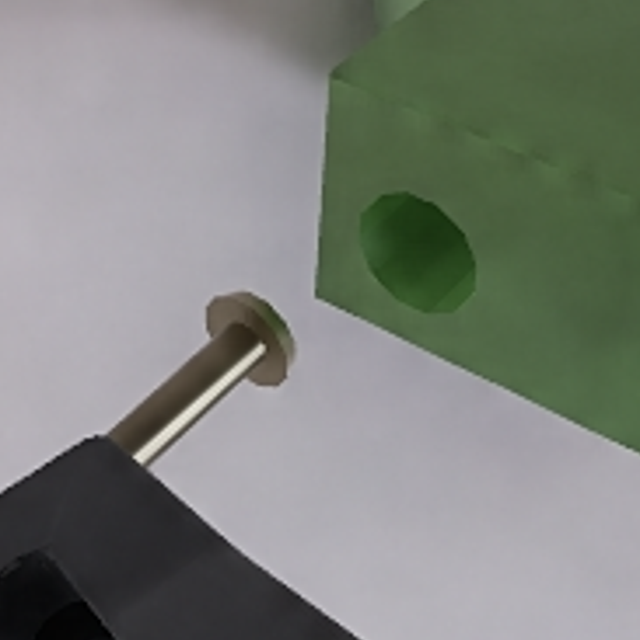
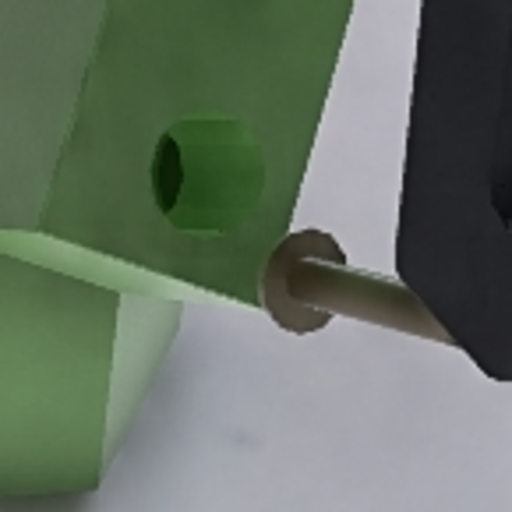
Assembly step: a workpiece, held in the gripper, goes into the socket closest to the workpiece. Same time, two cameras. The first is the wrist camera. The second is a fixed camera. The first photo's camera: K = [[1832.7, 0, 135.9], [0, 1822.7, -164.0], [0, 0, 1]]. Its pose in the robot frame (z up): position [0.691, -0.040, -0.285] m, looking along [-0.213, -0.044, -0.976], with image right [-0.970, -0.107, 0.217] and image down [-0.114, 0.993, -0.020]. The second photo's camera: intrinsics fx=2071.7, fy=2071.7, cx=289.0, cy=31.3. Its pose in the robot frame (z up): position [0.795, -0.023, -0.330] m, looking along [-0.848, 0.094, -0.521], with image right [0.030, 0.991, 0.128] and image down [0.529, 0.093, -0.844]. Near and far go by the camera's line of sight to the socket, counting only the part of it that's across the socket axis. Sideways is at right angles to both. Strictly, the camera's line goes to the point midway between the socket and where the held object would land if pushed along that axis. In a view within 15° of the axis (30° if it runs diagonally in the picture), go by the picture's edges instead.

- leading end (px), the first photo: (265, 324)
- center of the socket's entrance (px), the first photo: (416, 253)
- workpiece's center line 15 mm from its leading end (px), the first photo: (163, 418)
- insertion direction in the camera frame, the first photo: [0.62, -0.32, 0.72]
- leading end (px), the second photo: (288, 276)
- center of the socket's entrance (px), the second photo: (208, 173)
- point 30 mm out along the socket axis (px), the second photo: (364, 176)
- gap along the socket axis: 12.8 mm
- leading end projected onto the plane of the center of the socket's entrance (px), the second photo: (225, 270)
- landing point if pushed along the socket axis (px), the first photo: (337, 260)
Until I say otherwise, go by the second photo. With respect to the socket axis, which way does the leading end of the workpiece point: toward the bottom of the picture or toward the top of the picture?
up
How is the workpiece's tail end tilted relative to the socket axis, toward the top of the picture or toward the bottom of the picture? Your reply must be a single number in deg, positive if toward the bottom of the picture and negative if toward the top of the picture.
5
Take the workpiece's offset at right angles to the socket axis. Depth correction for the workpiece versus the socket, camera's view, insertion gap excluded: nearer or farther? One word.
nearer
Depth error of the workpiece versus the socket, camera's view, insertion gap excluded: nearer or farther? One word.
farther
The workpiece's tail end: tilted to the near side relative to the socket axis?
no
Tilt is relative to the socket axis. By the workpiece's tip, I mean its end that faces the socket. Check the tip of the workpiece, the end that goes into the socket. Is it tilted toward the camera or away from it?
Toward the camera
